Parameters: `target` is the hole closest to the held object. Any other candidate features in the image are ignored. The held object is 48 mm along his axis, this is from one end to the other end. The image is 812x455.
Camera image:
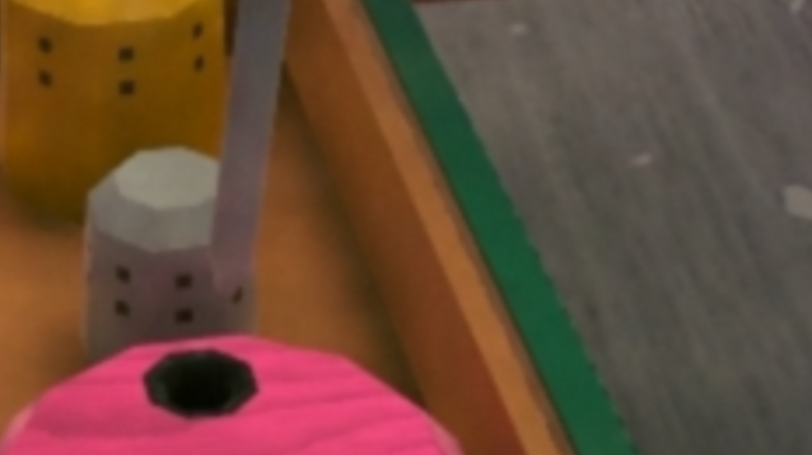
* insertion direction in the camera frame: [0.03, 0.76, 0.65]
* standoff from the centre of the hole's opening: 9.5 mm
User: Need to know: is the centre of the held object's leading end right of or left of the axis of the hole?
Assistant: right
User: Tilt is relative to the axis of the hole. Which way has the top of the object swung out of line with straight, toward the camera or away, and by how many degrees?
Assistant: Toward the camera, 3°
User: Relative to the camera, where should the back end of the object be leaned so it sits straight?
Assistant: Away from the camera
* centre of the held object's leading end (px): x=226, y=291
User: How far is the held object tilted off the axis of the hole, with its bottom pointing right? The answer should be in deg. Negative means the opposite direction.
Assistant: -5
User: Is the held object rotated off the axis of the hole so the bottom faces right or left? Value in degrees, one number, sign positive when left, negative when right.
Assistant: 5
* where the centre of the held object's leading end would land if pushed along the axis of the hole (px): x=224, y=377
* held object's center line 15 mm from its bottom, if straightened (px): x=229, y=146
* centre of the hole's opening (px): x=200, y=383
